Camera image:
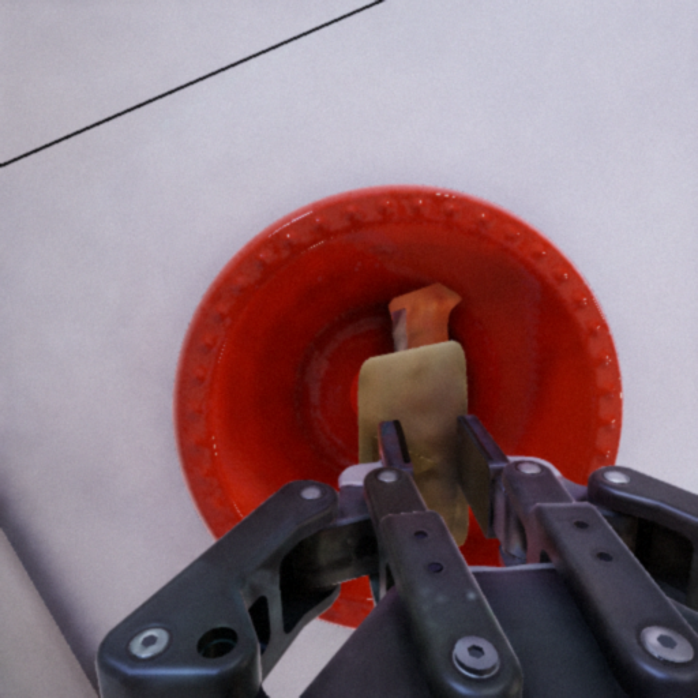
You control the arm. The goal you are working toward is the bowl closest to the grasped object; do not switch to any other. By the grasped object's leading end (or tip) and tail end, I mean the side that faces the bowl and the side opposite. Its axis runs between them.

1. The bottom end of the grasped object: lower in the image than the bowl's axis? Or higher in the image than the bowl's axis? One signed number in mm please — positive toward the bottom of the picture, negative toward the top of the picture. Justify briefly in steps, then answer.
Leading end at (413, 446), bowl at (406, 414)
Gap along the axis ≈ 1.0 mm
Pushed straight in, it lands at (412, 445)
Its miss has a component of 30.9 px toward the bottom of the picture
Scale that way ≈ 3.05 px/mm
Offset = 30.9 / 3.05 = 10.1 mm
Final answer: 10.1
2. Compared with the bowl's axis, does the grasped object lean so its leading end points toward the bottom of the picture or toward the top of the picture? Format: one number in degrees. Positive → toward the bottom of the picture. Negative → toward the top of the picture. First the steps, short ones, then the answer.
Leading end at (413, 446)
10 mm back along its center line: (419, 455)
If it were straight, that would be at (419, 454)
The difference has a component of 0.7 px toward the bottom of the picture
At about 3.24 px/mm, that's 0.7 / 3.24 = 0.2 mm
Its tail end leans asin(0.2 / 10) = 1° that way, so its leading end points toward the top of the picture
Final answer: -1
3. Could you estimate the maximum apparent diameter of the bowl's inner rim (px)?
382 px
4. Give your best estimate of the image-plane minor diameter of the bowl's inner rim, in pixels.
371 px
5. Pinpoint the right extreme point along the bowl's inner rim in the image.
(591, 412)
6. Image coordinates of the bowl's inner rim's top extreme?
(408, 220)
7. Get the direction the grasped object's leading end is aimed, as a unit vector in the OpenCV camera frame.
[-0.08, -0.09, 0.99]
